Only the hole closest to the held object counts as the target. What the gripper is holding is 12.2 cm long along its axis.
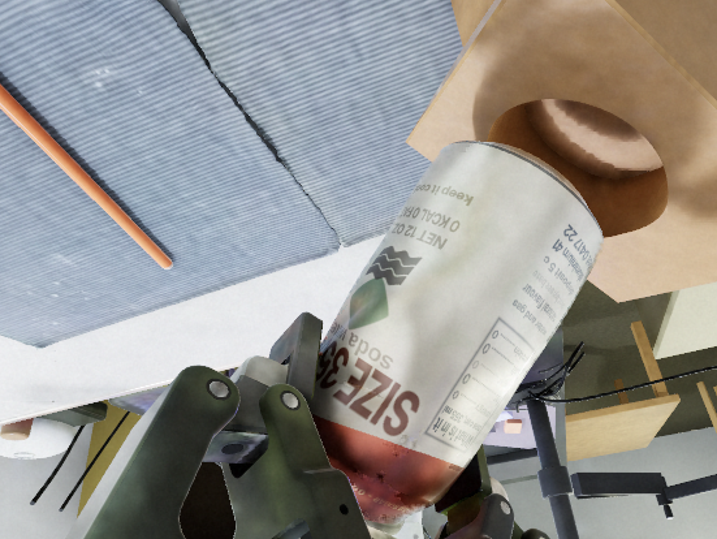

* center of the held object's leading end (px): (530, 194)
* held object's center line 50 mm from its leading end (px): (451, 311)
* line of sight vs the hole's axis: 53°
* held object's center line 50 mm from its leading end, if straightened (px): (467, 313)
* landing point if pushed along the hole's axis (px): (549, 157)
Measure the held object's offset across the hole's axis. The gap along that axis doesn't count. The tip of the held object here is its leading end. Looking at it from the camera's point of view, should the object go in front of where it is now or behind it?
behind
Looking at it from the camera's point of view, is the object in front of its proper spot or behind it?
front
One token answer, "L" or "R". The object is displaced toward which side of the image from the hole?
L
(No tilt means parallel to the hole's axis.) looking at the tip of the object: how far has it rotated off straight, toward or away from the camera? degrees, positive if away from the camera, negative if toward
-11°
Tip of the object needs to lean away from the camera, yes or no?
Yes
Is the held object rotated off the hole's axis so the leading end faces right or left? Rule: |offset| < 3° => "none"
right
